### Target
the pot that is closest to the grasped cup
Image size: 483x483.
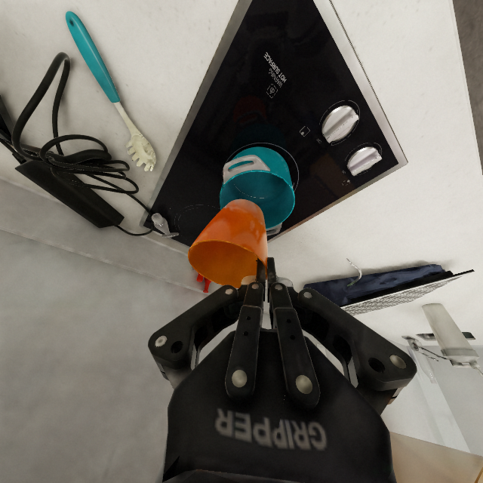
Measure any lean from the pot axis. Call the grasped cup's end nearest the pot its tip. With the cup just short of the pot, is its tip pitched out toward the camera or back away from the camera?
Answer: Back away from the camera

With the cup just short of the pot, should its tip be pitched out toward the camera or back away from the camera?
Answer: Out toward the camera

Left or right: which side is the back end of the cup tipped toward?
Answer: Left

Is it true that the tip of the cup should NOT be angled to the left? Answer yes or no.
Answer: no

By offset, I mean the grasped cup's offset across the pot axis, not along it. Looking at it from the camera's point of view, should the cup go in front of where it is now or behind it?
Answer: behind

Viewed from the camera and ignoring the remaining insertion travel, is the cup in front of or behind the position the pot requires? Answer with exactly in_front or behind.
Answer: in_front
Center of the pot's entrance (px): [255, 205]
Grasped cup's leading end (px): [243, 215]
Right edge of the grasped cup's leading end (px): [263, 219]
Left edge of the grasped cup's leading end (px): [224, 212]
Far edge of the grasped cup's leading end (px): [243, 230]
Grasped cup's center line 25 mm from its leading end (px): [239, 229]
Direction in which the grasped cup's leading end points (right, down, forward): [0.22, -0.73, 0.65]
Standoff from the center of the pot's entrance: 45 mm
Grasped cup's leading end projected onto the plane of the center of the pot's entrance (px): [246, 193]
